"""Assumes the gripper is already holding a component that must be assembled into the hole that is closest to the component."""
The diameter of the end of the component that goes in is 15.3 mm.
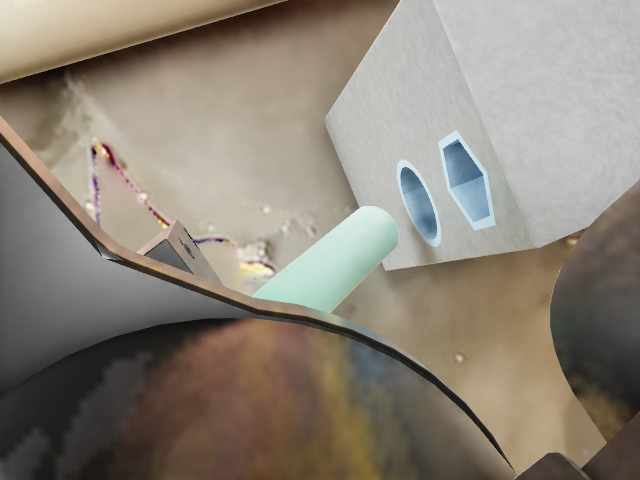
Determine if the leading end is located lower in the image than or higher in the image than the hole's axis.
Lower
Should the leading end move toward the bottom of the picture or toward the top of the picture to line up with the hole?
Up
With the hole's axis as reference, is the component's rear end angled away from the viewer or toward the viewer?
Toward
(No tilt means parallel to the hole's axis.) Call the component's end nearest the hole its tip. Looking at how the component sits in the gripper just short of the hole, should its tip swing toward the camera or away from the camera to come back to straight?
Its tip should swing 15° toward the camera.
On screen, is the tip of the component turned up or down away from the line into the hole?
up
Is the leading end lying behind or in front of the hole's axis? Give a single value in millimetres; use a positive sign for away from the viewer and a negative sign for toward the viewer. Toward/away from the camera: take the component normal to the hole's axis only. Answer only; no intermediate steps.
6
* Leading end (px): (386, 220)
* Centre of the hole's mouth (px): (418, 203)
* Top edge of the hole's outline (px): (403, 167)
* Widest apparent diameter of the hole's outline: 78 px
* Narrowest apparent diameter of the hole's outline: 24 px
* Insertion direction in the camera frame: [0.91, -0.37, 0.16]
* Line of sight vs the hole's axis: 73 degrees
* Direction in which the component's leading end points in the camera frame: [0.70, -0.59, 0.40]
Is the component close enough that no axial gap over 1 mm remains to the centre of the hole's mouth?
No
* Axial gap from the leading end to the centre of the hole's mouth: 8 mm
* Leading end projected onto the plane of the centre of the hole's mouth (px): (413, 209)
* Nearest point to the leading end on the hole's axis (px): (390, 214)
